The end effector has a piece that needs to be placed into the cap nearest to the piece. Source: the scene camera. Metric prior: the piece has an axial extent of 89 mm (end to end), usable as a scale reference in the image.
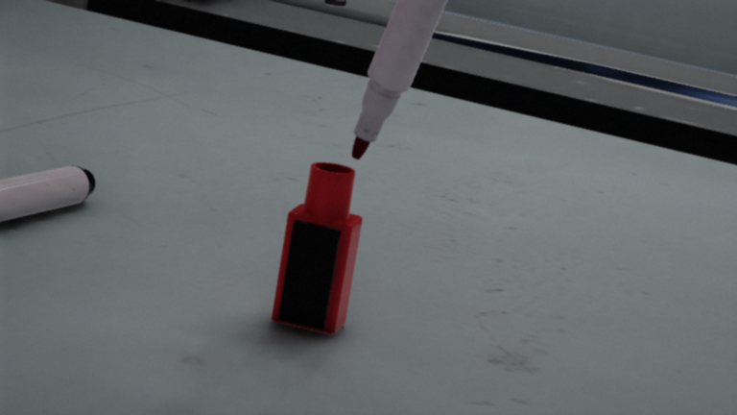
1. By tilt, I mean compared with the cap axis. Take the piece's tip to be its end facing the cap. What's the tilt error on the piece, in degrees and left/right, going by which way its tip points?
13° left
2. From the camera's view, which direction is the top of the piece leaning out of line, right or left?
Right
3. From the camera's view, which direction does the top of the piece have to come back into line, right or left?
Left
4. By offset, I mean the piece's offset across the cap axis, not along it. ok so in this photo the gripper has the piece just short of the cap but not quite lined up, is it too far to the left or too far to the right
too far to the right
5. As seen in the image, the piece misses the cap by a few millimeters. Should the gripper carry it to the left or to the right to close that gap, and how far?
To the left, 4 mm
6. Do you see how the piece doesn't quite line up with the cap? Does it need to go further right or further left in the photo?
It needs to go further left.
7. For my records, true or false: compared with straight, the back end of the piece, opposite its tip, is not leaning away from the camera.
True
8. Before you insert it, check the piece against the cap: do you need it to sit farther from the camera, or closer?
Closer
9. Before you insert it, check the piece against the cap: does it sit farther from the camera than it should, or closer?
Farther
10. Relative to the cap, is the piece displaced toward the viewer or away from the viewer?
Away from the viewer
